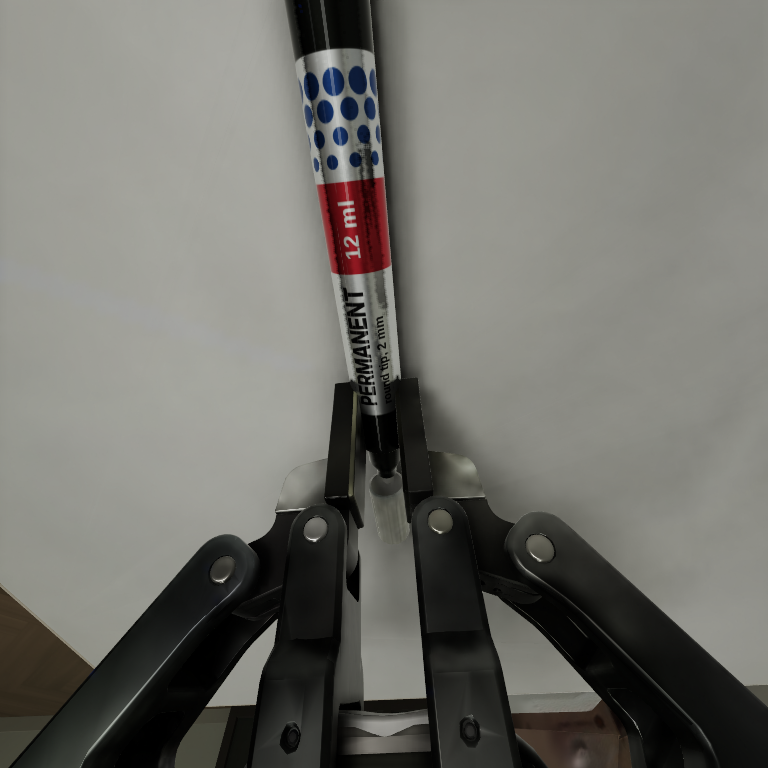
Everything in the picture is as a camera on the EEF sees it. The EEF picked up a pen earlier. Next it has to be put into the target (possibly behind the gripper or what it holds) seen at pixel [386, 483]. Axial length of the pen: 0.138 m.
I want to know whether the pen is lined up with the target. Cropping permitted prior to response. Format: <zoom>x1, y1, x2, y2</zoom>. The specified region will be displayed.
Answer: <zoom>330, 430, 430, 530</zoom>
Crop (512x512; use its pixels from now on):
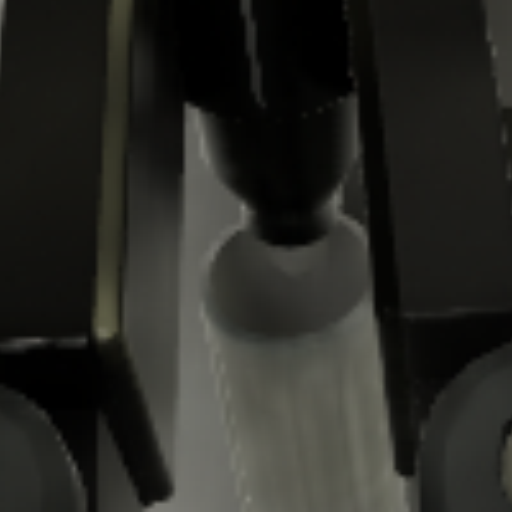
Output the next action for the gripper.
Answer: It's lined up and straight, so push it straight in.
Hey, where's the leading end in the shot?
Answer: [300, 272]
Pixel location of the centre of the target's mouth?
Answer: [289, 272]
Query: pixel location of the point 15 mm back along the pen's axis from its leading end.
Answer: [279, 115]
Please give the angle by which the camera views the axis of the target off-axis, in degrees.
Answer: 43 deg
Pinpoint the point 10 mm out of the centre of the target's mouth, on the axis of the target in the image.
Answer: [274, 169]
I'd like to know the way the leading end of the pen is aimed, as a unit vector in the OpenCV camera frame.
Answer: [0.10, 0.85, 0.52]
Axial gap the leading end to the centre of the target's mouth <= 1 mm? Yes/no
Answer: Yes
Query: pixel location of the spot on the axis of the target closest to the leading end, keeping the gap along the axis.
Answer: [289, 271]
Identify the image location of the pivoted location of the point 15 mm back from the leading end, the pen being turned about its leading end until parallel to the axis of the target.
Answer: [276, 115]
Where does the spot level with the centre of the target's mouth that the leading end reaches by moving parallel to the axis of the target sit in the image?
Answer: [300, 273]
